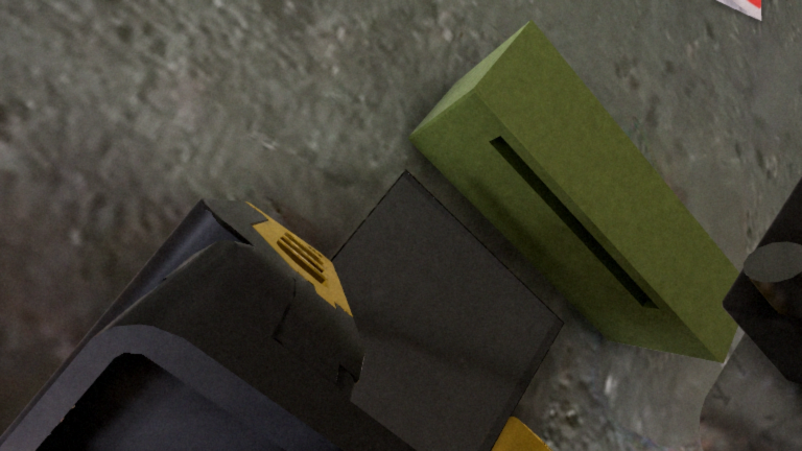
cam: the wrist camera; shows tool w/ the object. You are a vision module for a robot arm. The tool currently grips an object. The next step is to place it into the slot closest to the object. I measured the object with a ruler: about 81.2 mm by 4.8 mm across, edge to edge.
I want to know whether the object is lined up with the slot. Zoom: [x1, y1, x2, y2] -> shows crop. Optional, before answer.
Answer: [392, 0, 802, 410]
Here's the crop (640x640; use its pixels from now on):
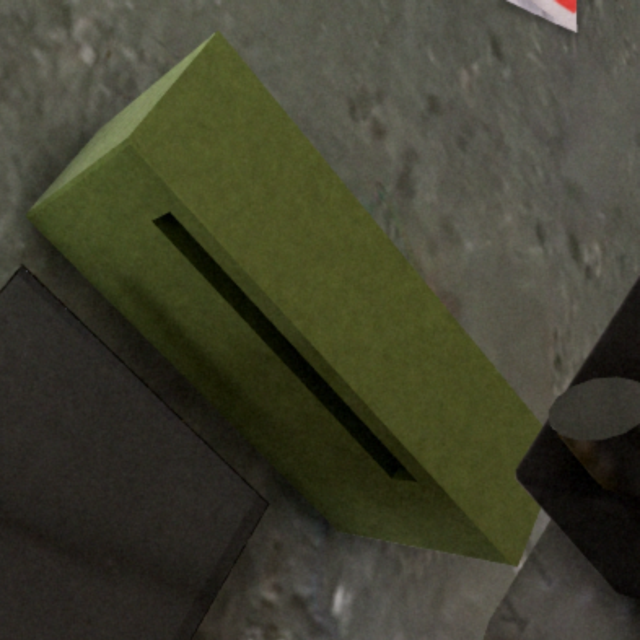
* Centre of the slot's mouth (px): [291, 357]
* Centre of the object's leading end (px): [148, 392]
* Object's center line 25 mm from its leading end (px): [85, 483]
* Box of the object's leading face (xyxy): [14, 263, 269, 503]
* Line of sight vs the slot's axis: 58.3°
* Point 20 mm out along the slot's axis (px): [245, 432]
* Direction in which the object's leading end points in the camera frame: [0.59, -0.75, 0.30]
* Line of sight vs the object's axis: 68.5°
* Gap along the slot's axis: 0.0193 m
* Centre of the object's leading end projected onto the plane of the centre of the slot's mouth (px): [192, 328]
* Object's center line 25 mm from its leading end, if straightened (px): [86, 483]
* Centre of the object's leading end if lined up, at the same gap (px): [247, 430]

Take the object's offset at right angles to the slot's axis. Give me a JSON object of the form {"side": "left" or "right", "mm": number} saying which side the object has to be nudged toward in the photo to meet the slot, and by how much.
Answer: {"side": "right", "mm": 20.9}

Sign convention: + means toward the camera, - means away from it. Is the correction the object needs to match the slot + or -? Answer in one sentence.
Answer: The correction is +.

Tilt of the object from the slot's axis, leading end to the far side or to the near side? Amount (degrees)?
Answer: 1.5° to the near side
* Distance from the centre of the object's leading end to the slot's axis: 0.0232 m
